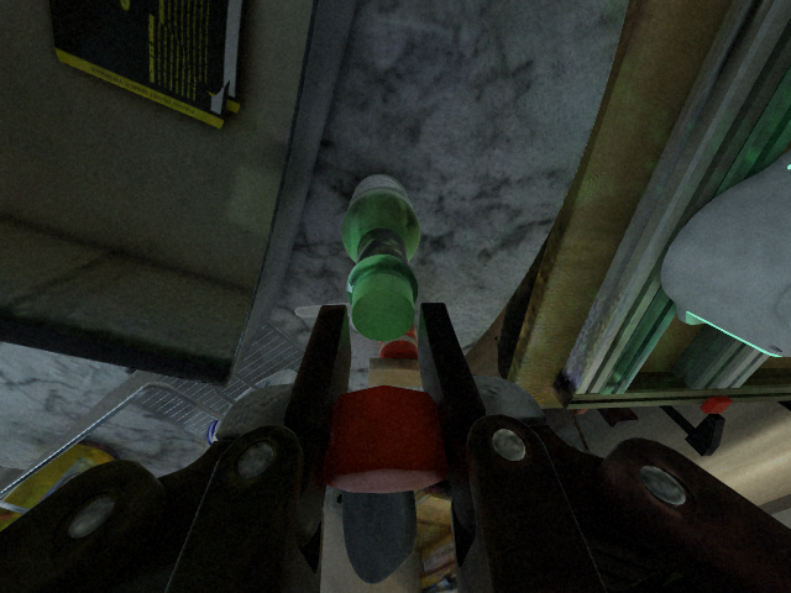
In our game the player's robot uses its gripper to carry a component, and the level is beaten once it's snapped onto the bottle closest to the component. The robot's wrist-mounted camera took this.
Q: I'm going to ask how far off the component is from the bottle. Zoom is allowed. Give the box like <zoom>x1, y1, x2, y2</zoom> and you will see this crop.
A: <zoom>270, 220, 570, 520</zoom>
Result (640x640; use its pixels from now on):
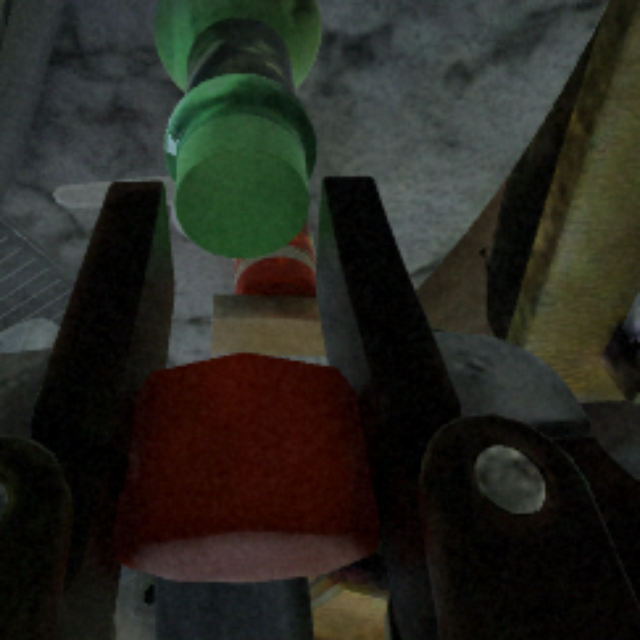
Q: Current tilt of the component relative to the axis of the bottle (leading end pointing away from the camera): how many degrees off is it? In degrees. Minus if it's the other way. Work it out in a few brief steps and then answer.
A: Leading end at (246, 406)
10 mm back along its center line: (248, 515)
If it were straight, that would be at (249, 504)
The difference has a component of 15.6 px away from the camera
At about 6.0 px/mm, that's 15.6 / 6.0 = 2.6 mm
Its rear end leans asin(2.6 / 10) = 15° that way, so its leading end points towards the camera
Final answer: -15
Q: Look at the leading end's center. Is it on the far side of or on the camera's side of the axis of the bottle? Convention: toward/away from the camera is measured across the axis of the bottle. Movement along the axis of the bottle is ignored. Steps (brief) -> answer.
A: Leading end at (246, 406), bottle at (242, 207)
Gap along the axis ≈ 37.8 mm
Pushed straight on, it lands at (241, 199)
Its miss has a component of 7.9 px towards the camera
Scale that way ≈ 5.11 px/mm
Offset = 7.9 / 5.11 = 1.5 mm
Final answer: camera's side
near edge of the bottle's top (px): (241, 147)
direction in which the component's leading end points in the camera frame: [-0.04, -0.72, 0.69]
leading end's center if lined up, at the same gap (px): (248, 415)
